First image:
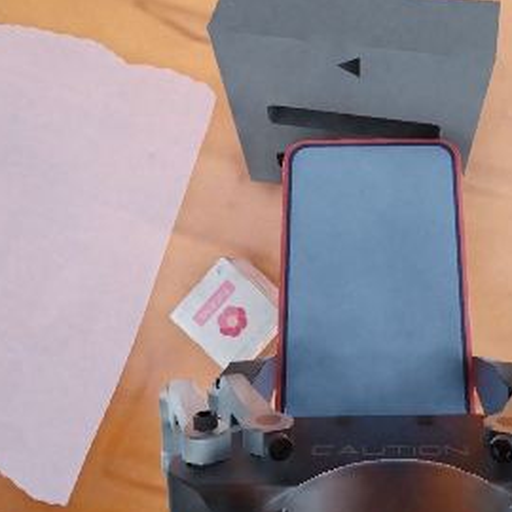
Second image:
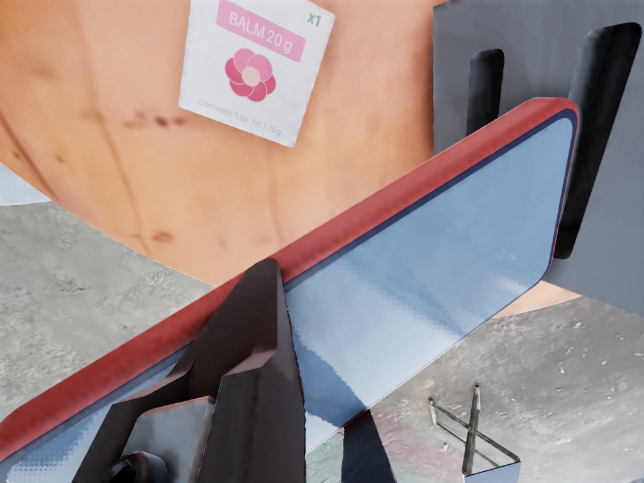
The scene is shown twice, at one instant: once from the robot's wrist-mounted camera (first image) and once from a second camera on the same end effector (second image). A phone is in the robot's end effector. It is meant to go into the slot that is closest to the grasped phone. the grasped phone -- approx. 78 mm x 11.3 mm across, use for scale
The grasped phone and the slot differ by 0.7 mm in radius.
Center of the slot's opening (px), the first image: (352, 124)
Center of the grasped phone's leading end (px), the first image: (371, 143)
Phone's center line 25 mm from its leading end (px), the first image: (371, 195)
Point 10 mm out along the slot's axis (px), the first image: (349, 141)
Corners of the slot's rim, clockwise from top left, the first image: (265, 103), (442, 125), (438, 144), (269, 123)
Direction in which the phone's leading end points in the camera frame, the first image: [0.00, -0.96, 0.27]
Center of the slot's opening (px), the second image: (574, 165)
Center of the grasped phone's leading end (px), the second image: (550, 197)
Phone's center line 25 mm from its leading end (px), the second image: (498, 233)
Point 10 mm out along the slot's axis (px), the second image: (561, 176)
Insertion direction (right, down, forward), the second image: [0.80, -0.46, 0.39]
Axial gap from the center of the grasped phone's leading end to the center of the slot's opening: 7.5 mm
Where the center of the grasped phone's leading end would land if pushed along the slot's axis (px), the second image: (559, 189)
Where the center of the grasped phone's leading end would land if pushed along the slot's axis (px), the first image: (373, 130)

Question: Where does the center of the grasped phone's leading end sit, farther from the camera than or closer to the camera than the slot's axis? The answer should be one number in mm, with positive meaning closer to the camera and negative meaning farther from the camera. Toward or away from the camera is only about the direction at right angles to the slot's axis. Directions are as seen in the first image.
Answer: -1.2

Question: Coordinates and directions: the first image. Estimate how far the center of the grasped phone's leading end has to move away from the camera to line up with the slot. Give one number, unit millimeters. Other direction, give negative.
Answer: -1.2

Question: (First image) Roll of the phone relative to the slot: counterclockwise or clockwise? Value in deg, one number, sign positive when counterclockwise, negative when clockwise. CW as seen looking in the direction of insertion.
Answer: -0.8

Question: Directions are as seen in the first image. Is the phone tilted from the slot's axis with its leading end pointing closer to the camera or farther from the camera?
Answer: Closer

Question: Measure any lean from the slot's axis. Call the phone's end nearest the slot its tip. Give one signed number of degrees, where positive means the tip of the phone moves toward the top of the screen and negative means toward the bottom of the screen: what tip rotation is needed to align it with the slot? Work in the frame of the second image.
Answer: -13.2

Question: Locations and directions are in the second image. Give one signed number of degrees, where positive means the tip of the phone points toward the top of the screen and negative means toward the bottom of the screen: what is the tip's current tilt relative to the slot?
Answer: 13.2
